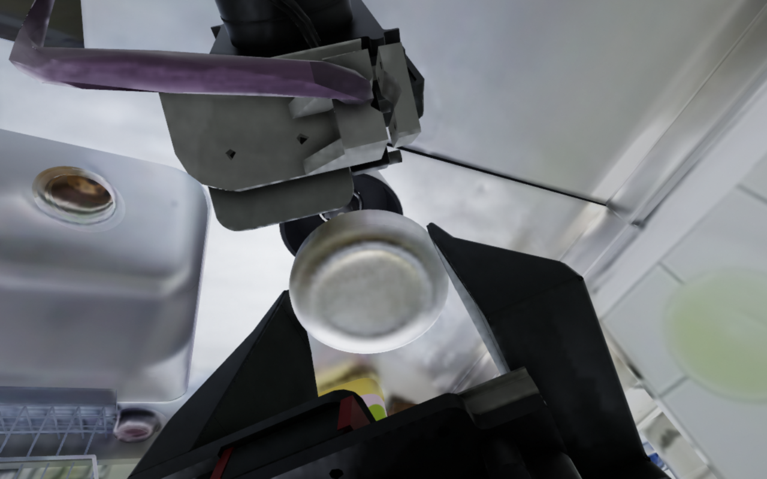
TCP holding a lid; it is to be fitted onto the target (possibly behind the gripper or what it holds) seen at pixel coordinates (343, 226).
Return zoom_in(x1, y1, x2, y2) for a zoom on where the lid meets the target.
zoom_in(250, 110, 550, 410)
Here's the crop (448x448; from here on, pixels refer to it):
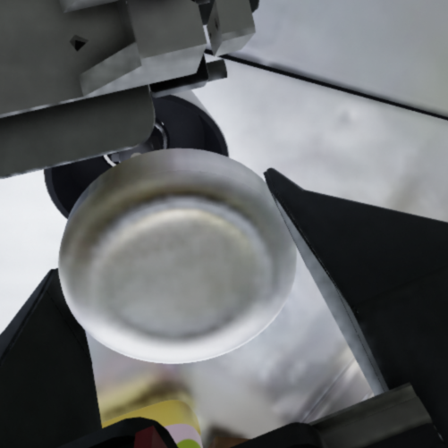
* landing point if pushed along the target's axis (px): (160, 175)
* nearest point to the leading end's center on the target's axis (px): (154, 251)
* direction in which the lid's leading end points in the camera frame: [-0.09, -0.47, 0.88]
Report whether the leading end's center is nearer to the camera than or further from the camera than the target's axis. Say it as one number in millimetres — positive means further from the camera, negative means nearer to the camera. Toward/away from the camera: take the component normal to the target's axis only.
2.5
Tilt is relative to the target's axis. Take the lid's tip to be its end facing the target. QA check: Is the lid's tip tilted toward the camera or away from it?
The tip is tilted 11° away from the camera.
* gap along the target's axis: 37.7 mm
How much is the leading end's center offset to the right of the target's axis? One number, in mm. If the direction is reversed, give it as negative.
6.6
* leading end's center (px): (178, 252)
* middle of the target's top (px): (139, 173)
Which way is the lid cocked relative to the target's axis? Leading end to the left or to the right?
right
